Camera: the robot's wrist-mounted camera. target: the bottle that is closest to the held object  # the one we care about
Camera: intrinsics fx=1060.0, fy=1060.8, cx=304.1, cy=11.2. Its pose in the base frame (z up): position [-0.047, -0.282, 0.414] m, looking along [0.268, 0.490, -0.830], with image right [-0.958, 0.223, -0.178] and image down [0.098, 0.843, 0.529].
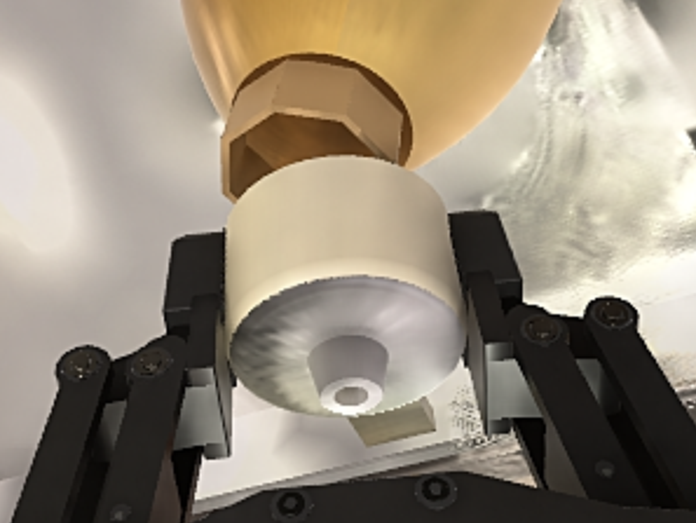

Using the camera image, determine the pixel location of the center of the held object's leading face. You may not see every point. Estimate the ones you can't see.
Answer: (336, 230)
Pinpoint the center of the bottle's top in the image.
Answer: (305, 178)
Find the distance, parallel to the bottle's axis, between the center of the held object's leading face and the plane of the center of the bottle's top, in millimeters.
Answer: 5.8 mm
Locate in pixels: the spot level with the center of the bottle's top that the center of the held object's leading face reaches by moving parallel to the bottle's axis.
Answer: (342, 206)
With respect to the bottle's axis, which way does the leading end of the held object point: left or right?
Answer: Left
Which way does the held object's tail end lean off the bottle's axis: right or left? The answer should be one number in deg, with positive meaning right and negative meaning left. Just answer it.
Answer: 13.0
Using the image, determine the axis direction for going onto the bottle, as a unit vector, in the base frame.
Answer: [0.00, 0.00, -1.00]
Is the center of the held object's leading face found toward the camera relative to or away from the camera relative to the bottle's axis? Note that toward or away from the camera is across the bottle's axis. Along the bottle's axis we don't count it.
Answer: Away
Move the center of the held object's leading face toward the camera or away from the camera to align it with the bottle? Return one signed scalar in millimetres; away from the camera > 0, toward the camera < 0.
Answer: -4.0
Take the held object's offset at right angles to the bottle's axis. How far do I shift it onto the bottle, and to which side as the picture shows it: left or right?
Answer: 7.0 mm to the left
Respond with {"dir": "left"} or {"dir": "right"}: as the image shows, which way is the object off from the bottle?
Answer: {"dir": "right"}
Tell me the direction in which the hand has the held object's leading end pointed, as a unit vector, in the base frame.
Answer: [0.19, -0.12, -0.97]
